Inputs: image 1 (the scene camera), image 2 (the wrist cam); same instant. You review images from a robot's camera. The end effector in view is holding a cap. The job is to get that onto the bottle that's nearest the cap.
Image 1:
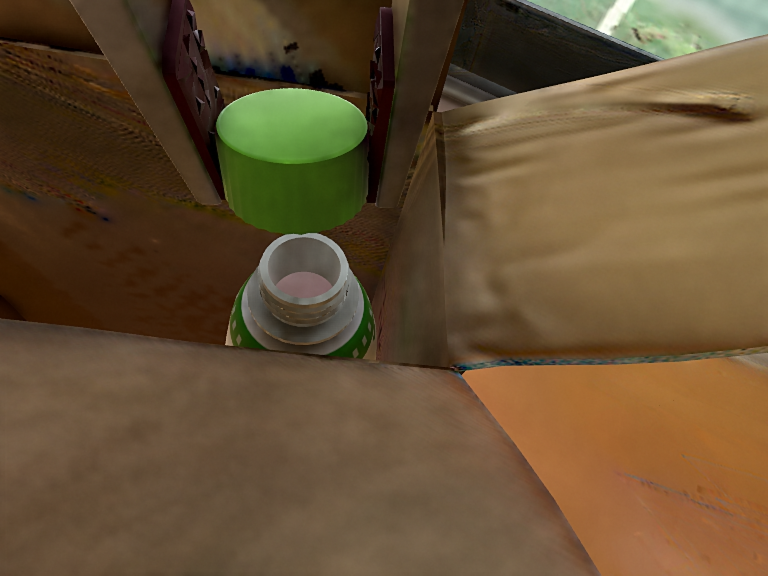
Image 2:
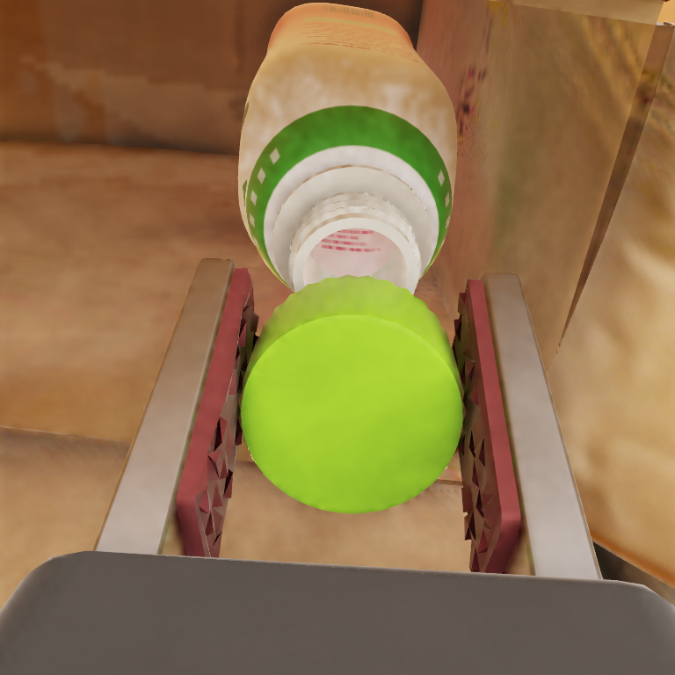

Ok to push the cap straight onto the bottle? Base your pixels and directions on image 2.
Not yet. Tilt the cap's tail end 2 degrees to the right and 12 degrees further from the camera, pivoting on its leading end. Move the cap 1.8 mm to the right. Then slide it straight on.
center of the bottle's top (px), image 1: (304, 266)
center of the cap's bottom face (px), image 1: (298, 188)
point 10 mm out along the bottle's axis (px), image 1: (305, 246)
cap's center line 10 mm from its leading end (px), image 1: (295, 148)
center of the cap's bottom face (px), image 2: (352, 372)
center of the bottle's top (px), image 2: (355, 276)
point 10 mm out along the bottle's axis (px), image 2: (357, 301)
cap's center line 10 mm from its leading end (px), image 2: (351, 400)
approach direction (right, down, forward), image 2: [-0.02, -0.54, 0.84]
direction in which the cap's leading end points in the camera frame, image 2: [0.04, -0.35, 0.94]
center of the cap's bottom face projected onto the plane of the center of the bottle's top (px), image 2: (346, 276)
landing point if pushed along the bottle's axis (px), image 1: (298, 266)
